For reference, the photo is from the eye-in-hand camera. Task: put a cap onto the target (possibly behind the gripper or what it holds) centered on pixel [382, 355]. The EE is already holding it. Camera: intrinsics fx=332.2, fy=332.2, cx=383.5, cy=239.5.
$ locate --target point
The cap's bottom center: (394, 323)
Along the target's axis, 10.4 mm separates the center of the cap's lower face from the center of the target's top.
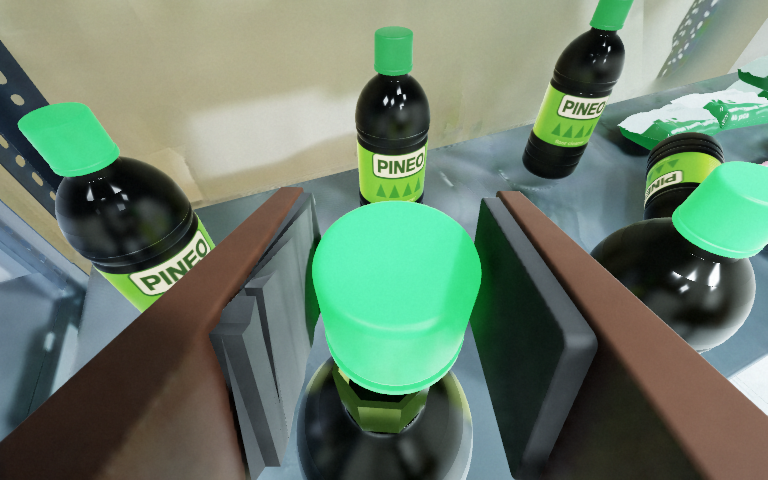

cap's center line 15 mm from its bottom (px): (395, 287)
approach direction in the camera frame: [0.01, 0.68, 0.74]
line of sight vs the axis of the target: 23.4 degrees
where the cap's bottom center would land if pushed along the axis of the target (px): (393, 344)
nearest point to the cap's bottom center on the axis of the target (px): (382, 335)
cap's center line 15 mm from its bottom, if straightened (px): (395, 285)
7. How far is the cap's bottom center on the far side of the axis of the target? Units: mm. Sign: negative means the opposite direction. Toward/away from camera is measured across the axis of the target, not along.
3.0
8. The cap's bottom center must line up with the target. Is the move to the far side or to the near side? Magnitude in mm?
near side, 3.0 mm
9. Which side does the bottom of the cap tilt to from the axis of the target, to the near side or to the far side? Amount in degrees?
far side, 2.0 degrees
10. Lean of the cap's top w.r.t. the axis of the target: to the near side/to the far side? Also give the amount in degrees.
near side, 2.0 degrees
